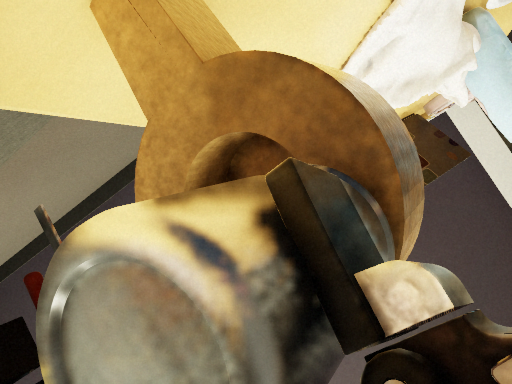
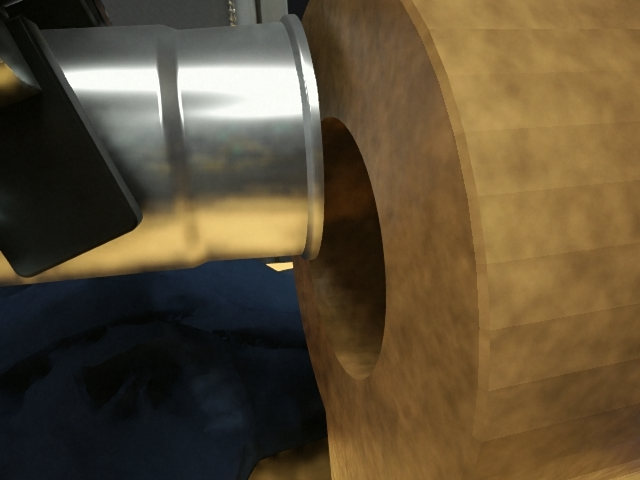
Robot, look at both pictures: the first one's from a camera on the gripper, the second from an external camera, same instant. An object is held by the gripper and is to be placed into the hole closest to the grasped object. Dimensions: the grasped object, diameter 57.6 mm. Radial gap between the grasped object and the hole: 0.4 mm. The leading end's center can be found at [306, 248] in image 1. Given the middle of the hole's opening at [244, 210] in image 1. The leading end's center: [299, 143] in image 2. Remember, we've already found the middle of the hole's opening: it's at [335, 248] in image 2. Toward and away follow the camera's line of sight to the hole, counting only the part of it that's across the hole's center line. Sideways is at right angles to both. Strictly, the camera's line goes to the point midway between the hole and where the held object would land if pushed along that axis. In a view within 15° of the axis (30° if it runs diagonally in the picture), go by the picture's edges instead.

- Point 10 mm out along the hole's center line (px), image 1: [229, 216]
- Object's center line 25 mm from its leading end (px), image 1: [276, 268]
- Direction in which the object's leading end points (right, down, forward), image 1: [0.45, -0.11, 0.88]
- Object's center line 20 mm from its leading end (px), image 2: [217, 150]
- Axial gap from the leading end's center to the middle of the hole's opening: 3 mm
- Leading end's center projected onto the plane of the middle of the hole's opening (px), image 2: [312, 142]
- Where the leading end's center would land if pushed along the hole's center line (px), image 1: [310, 245]
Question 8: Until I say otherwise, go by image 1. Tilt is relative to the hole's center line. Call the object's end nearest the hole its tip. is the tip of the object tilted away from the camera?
yes
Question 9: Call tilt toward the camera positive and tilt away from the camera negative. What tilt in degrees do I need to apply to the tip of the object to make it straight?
+4.1°
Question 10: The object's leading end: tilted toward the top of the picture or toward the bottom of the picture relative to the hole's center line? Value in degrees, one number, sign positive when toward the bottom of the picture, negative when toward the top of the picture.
1.3
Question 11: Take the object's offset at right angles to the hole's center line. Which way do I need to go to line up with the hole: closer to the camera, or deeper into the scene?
Deeper into the scene.
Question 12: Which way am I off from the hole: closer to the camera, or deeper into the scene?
Closer to the camera.
